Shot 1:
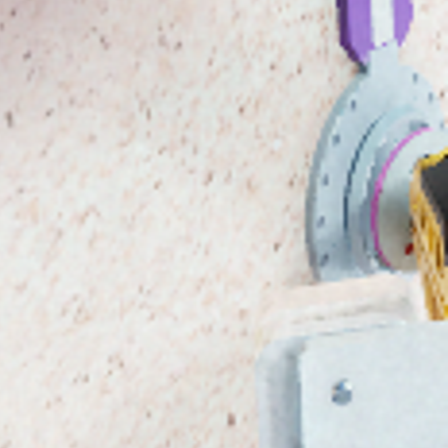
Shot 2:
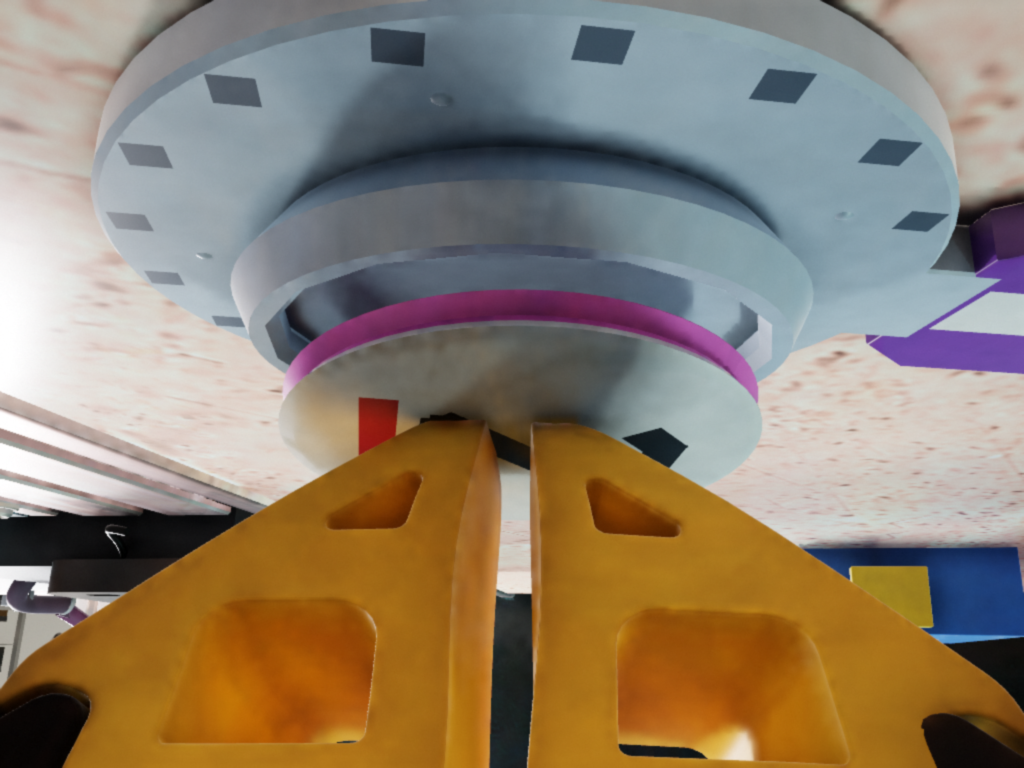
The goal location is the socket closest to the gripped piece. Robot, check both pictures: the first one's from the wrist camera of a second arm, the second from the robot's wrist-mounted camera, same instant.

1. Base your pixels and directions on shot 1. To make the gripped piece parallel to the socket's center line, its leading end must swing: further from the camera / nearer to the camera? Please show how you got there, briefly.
If it were straight, the gripped piece would be seen about 56° from end-on
It's seen about 47° from end-on
Its tail end leans 56 - 47 = 9° nearer to the camera, so its leading end points further from the camera
Answer: Nearer
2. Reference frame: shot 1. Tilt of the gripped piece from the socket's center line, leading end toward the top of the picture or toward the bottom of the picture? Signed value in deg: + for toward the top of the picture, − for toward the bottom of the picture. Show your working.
Leading end at [416, 199]
10 mm back along its center line: [438, 209]
If it were straight, that would be at [441, 207]
The difference has a component of 2.9 px toward the bottom of the picture
At about 3.71 px/mm, that's 2.9 / 3.71 = 0.8 mm
Its tail end leans asin(0.8 / 10) = 5° that way, so its leading end points toward the top of the picture
Answer: 5
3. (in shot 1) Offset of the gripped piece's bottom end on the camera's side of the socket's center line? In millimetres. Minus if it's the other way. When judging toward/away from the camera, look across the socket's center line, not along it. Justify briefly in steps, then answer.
Shot 1: leading end at [416, 199], socket at [404, 196]
Shot 2: leading end at [519, 411], socket at [519, 358]
Let g be the gap along the axis, d the offset away from shot 1's camera, and s the offset downward in shot 1
s ≈ 0.1 mm
In shot 1 it looks 3.9 mm out along the axis: 0.83 g + 0.56 d = 3.9
In shot 2 it looks 0.1 mm across the axis (right is positive): -0.5 d - 0.86 s = 0.1
Solving: g = 4.9 mm, d = -0.4 mm
Answer: 0.4
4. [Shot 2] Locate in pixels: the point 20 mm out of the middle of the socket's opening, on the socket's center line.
[514, 589]
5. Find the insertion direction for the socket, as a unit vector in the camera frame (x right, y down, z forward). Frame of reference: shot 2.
[0.02, -0.96, 0.29]
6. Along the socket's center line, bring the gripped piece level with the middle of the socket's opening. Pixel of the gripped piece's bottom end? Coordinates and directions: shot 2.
[521, 356]
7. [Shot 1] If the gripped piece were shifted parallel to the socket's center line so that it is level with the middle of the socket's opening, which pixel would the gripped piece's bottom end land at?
[404, 196]
